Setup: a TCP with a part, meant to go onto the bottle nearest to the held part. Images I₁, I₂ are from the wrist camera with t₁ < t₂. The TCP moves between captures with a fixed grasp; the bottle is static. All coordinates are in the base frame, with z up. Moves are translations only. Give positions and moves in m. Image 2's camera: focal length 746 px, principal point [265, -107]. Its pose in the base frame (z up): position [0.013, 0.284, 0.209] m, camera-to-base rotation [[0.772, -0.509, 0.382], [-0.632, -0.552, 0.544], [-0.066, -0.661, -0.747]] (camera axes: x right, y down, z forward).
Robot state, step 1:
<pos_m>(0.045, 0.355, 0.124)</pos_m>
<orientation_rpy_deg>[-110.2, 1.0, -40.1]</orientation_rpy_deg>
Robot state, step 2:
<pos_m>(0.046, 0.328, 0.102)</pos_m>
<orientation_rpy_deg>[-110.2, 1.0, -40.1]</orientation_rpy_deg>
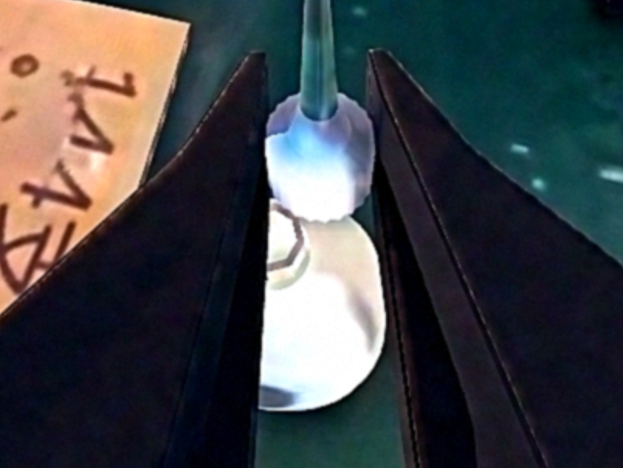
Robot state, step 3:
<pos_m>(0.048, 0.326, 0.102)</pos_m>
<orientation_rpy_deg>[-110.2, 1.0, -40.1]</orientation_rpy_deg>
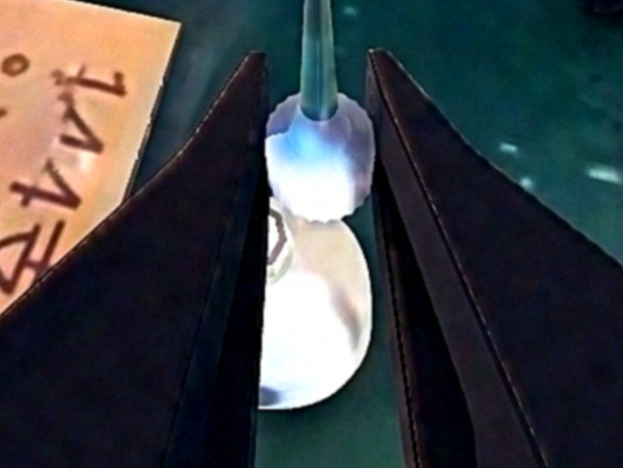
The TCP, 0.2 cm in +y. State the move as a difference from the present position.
(0.000, 0.002, 0.000)
